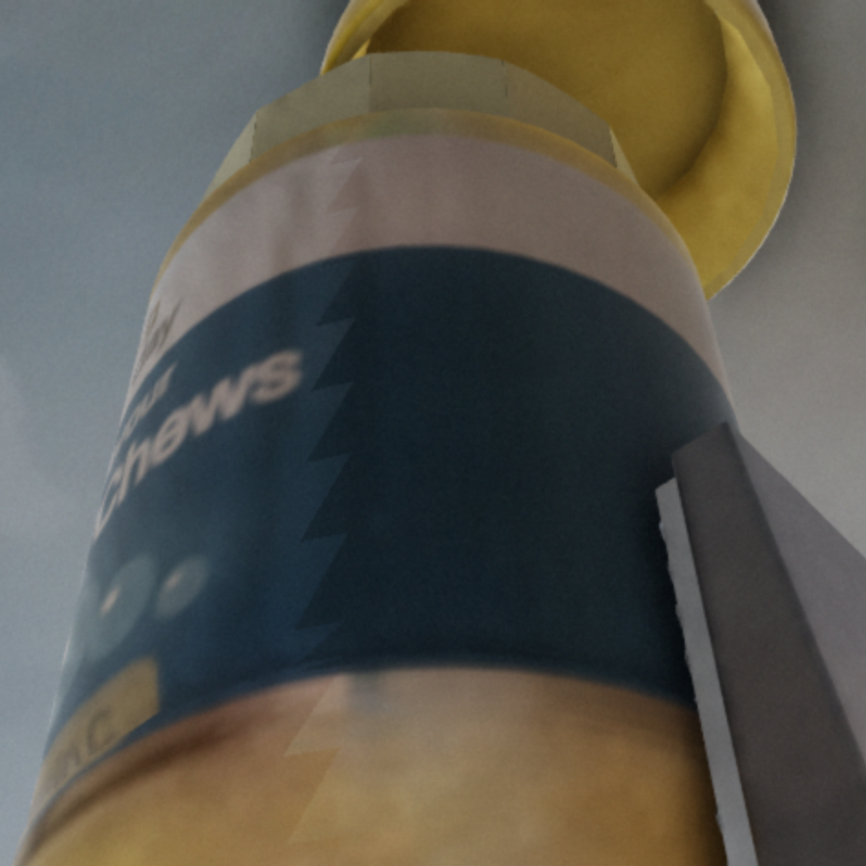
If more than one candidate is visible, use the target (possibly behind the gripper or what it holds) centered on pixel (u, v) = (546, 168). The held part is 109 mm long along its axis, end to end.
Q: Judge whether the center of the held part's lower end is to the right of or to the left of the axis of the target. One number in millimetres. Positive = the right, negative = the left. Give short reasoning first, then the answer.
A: Leading end at (422, 252), target at (546, 168)
Gap along the axis ≈ 12.8 mm
Pushed straight in, it lands at (426, 193)
Its miss has a component of 119.1 px to the left
Scale that way ≈ 7.97 px/mm
Offset = 119.1 / 7.97 = 14.9 mm
Final answer: -14.9
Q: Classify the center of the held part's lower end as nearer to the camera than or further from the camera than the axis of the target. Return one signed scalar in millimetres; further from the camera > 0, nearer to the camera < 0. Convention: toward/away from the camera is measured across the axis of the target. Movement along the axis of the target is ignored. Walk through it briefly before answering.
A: Leading end at (422, 252), target at (546, 168)
Gap along the axis ≈ 12.8 mm
Pushed straight in, it lands at (426, 193)
Its miss has a component of 25.2 px further from the camera
Scale that way ≈ 6.82 px/mm
Offset = 25.2 / 6.82 = 3.7 mm
Final answer: 3.7
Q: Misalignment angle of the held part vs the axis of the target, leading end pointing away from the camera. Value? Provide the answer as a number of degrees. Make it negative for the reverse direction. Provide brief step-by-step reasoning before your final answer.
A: Leading end at (422, 252)
50 mm back along its center line: (429, 548)
If it were straight, that would be at (402, 552)
The difference has a component of 4.9 px nearer to the camera
At about 7.25 px/mm, that's 4.9 / 7.25 = 0.7 mm
Its rear end leans asin(0.7 / 50) = 1° that way, so its leading end points further from the camera
Final answer: 1
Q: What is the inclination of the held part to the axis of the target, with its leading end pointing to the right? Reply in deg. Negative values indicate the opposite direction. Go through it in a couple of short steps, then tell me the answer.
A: Leading end at (422, 252)
50 mm back along its center line: (429, 548)
If it were straight, that would be at (402, 552)
The difference has a component of 27.3 px to the right
At about 10.45 px/mm, that's 27.3 / 10.45 = 2.6 mm
Its rear end leans asin(2.6 / 50) = 3° that way, so its leading end points to the left
Final answer: -3
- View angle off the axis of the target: 32°
